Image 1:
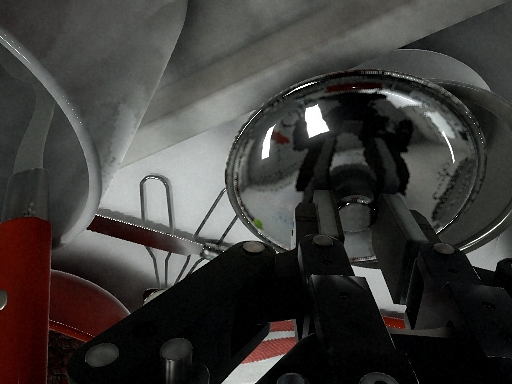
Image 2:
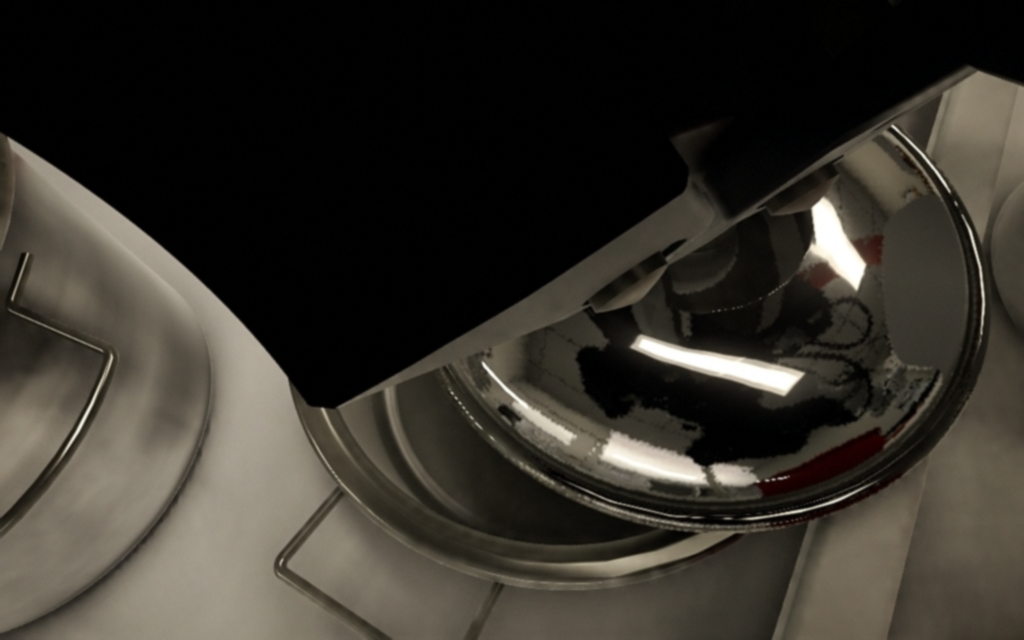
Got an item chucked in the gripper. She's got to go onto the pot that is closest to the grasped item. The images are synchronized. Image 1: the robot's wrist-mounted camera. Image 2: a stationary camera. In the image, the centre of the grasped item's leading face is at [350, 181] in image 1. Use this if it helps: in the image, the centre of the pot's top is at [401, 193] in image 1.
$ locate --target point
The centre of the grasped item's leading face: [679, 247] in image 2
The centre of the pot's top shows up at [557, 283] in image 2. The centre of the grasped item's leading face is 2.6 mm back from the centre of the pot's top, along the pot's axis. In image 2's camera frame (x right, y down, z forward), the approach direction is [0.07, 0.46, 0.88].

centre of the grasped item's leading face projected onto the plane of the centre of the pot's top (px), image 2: [677, 255]
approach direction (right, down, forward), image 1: [0.08, -0.69, 0.72]
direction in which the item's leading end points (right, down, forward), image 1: [0.06, -0.69, 0.72]
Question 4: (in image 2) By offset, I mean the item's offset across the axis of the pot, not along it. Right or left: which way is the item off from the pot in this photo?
It's off to the right.
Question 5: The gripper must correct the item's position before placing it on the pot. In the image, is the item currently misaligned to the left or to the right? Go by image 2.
To the right
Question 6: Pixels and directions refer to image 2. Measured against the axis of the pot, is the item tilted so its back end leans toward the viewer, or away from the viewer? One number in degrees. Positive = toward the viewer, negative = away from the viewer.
1
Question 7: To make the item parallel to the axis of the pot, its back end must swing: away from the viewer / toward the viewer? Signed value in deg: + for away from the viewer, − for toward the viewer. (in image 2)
1
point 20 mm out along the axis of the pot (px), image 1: [409, 232]
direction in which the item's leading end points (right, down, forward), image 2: [0.09, 0.45, 0.89]
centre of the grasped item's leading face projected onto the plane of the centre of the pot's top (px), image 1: [350, 176]
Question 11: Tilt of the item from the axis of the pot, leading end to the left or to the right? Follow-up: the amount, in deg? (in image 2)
1° right
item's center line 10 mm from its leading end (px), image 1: [352, 199]
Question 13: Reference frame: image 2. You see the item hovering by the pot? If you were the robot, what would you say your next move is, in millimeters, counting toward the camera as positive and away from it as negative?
+9 mm
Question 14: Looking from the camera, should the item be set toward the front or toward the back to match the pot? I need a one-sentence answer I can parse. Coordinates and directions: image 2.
It should be set toward the front.
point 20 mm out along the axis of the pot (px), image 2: [556, 214]
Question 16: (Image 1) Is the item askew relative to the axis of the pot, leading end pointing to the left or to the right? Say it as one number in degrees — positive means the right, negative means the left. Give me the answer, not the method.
-1
